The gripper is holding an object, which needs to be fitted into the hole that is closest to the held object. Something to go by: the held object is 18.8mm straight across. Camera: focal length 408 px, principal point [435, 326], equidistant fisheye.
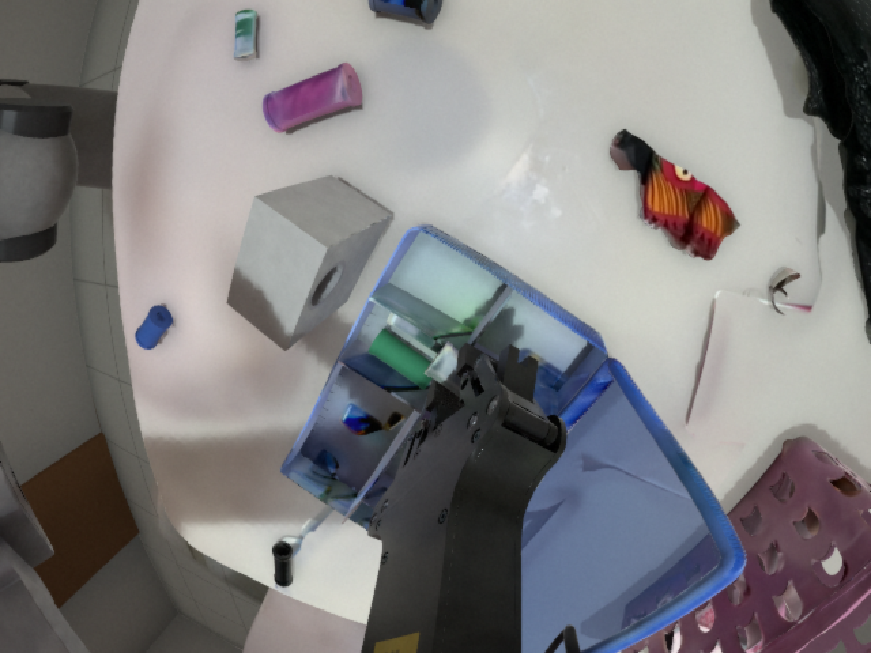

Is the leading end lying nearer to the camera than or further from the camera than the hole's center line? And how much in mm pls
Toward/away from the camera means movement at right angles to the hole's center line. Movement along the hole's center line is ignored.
Unclear from this view: somewhere between 2.0 mm further and 12.0 mm further. I'd look again from closer, or from another side.

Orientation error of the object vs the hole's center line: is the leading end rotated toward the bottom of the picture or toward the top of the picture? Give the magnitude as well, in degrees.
0.5 degrees up

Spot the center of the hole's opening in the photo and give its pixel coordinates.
[327, 285]

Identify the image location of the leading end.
[436, 357]

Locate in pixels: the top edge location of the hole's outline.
[341, 265]

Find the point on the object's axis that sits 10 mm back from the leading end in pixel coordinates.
[453, 369]

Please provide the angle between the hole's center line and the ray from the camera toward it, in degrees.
73.6

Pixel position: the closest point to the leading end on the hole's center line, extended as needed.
[432, 362]

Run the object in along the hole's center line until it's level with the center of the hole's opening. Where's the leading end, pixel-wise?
[332, 282]
